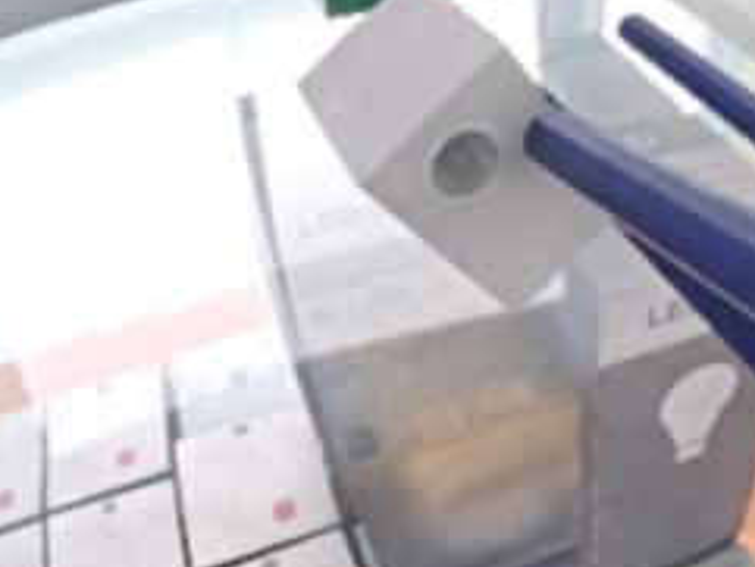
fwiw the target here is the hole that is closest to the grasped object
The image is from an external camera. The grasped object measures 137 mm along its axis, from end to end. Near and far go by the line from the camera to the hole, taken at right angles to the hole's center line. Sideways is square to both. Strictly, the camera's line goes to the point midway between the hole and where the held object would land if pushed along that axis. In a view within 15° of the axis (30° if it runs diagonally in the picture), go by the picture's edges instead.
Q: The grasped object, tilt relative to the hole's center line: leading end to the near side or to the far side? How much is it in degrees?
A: 6.7 deg to the far side
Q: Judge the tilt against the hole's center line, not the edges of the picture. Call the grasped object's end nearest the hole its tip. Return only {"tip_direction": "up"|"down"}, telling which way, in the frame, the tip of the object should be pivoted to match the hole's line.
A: {"tip_direction": "up"}
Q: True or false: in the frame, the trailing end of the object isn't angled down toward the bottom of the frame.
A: True
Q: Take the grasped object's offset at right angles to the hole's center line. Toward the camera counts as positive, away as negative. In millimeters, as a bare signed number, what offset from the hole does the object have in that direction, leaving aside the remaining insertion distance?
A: -5.3
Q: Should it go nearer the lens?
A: Yes
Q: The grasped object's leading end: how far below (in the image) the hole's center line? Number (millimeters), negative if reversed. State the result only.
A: -9.8
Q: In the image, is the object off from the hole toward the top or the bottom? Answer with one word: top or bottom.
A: top
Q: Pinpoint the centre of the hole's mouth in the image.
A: x=465, y=164
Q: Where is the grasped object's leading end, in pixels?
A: x=550, y=137
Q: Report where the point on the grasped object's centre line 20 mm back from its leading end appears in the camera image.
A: x=640, y=192
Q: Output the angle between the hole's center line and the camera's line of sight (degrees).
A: 38.4
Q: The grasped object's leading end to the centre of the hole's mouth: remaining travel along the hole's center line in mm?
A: 2.0 mm
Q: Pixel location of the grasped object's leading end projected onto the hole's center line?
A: x=472, y=171
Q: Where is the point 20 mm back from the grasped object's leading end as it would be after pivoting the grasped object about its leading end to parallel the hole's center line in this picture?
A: x=638, y=217
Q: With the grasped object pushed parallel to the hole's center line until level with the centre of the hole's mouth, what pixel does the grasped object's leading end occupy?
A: x=542, y=130
